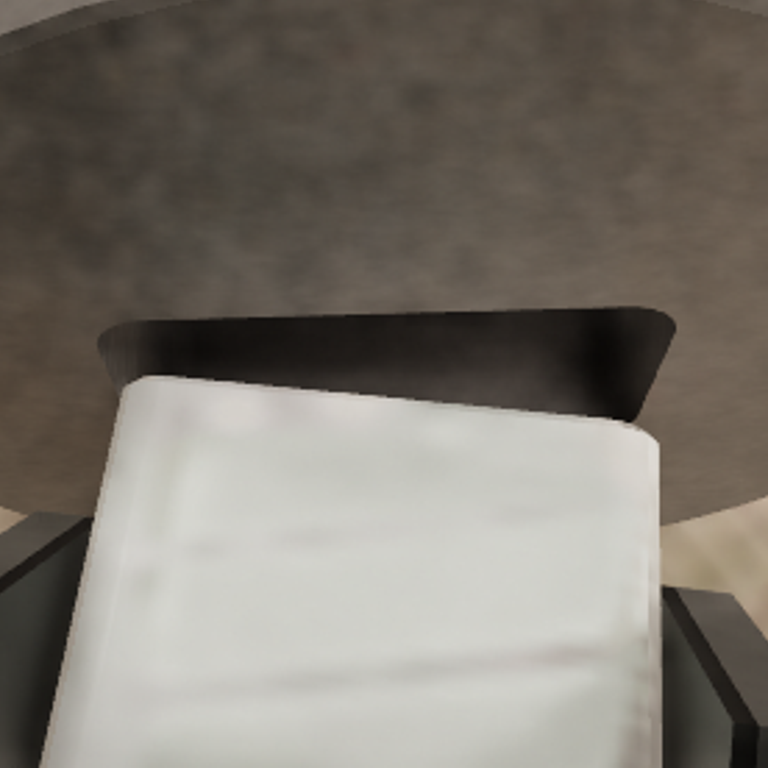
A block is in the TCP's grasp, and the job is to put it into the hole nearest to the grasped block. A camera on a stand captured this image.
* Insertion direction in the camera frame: [0.01, -0.85, 0.53]
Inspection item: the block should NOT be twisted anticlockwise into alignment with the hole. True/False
True
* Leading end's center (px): (384, 443)
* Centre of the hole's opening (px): (381, 384)
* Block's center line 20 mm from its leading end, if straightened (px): (393, 642)
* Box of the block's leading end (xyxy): [115, 365, 666, 513]
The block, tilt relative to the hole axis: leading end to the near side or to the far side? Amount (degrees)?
1° to the near side
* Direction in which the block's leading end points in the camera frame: [0.15, -0.85, 0.50]
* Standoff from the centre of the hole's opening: 6.8 mm
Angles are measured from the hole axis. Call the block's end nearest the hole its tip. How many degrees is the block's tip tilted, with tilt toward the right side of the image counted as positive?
8°
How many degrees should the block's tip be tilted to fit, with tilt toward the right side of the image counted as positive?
-8°
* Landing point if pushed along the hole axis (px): (381, 383)
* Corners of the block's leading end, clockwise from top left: (115, 365), (666, 418), (624, 513), (163, 462)
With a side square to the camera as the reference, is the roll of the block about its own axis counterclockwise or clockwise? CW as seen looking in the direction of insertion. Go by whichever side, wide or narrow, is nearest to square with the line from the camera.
Counterclockwise
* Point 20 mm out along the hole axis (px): (390, 571)
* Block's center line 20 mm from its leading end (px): (363, 640)
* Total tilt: 8°
